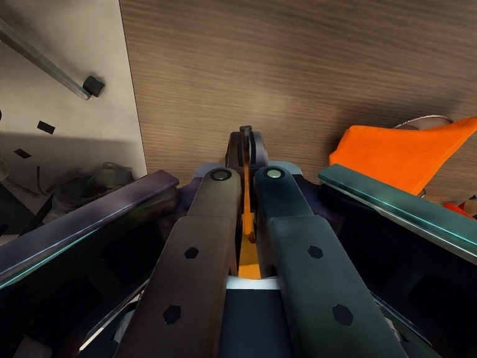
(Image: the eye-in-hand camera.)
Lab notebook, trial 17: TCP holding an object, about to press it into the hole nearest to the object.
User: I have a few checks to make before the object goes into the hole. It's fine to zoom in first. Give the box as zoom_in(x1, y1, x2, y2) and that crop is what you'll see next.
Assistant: zoom_in(200, 190, 300, 290)
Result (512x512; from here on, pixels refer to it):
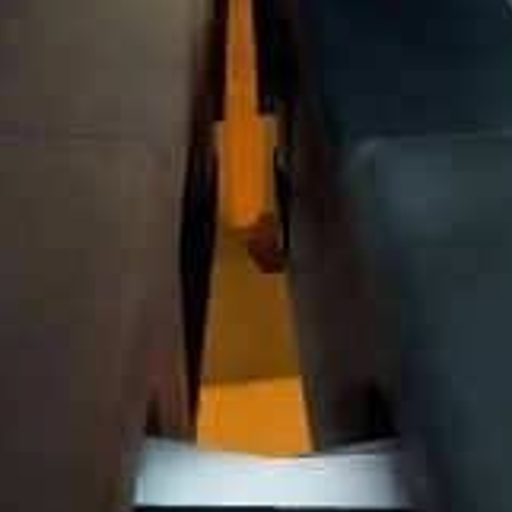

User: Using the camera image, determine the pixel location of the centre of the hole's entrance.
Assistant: [275, 241]

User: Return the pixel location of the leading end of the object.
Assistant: [242, 211]

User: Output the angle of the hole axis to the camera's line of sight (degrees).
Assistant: 31 degrees

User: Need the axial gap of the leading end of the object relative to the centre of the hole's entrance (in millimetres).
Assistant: 12.0 mm

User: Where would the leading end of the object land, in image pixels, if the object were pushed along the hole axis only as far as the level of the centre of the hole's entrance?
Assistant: [236, 247]

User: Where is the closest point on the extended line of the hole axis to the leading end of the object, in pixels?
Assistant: [282, 205]

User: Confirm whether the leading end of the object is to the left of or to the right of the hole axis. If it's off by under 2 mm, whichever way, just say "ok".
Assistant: left

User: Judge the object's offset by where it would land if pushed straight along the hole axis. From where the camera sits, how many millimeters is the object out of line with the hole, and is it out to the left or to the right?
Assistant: 6.5 mm, to the left

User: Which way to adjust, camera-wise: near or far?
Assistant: Far.

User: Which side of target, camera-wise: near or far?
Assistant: Near.

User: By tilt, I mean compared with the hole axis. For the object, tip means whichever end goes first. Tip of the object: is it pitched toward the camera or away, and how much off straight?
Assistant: Away, 3°

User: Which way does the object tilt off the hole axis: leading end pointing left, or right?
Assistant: right

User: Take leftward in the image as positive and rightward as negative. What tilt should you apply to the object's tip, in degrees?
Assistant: 5°

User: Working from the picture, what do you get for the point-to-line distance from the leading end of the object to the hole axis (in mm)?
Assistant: 7.1 mm
